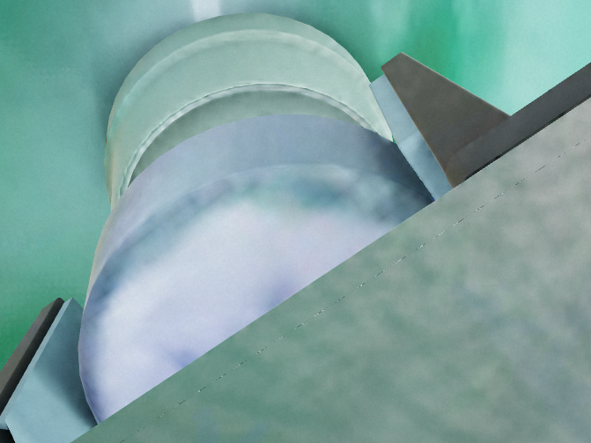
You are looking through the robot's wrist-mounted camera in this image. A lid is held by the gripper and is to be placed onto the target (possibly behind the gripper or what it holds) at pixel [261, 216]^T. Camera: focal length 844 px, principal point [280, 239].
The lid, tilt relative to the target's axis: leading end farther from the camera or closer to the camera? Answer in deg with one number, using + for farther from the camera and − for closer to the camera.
4
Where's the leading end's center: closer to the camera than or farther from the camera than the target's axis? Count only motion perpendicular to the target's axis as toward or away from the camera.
Closer
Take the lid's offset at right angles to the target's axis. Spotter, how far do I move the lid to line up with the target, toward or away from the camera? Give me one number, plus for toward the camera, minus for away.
-3.0 mm
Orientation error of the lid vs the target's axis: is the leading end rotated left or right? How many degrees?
Right, 1°
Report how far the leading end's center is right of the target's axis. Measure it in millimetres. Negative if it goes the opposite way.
0.8
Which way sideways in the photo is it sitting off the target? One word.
right
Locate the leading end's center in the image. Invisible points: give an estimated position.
[281, 290]
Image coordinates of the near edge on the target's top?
[231, 79]
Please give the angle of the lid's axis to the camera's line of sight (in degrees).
33°
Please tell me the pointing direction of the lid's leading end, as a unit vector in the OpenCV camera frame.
[-0.09, -0.49, 0.87]
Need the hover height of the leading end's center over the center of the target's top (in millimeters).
28.8 mm
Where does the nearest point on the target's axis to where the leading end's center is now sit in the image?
[280, 305]
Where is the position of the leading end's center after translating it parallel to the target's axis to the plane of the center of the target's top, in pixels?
[262, 202]
